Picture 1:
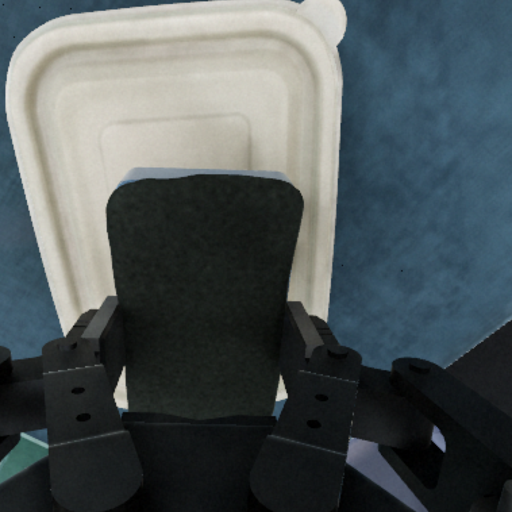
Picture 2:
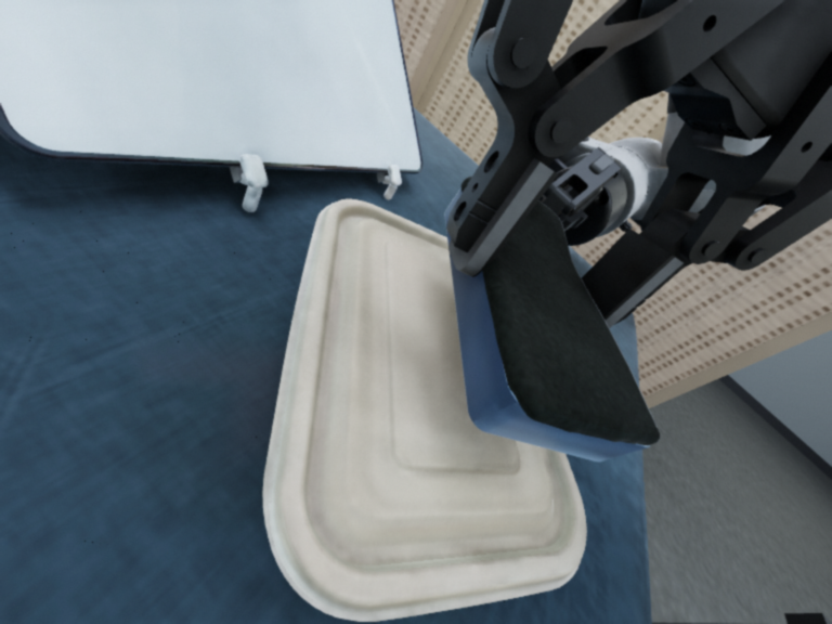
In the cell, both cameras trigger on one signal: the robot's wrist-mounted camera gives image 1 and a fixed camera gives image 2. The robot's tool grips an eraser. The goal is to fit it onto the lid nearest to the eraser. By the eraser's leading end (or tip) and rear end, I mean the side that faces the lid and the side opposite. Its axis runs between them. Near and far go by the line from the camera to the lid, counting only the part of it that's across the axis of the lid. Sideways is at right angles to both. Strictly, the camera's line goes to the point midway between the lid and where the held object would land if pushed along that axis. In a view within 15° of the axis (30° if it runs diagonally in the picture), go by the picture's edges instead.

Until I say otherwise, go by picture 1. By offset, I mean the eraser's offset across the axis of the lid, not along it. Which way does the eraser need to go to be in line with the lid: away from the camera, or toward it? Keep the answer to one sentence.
It needs to go toward the camera.
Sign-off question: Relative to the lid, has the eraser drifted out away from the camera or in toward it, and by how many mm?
Out away from the camera, 5.1 mm
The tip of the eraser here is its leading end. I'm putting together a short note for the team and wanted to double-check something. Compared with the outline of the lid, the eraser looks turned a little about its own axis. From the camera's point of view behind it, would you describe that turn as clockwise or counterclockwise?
Clockwise
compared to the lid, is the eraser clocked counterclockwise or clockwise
clockwise
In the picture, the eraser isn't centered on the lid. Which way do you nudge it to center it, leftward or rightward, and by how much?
Leftward, 9.2 mm
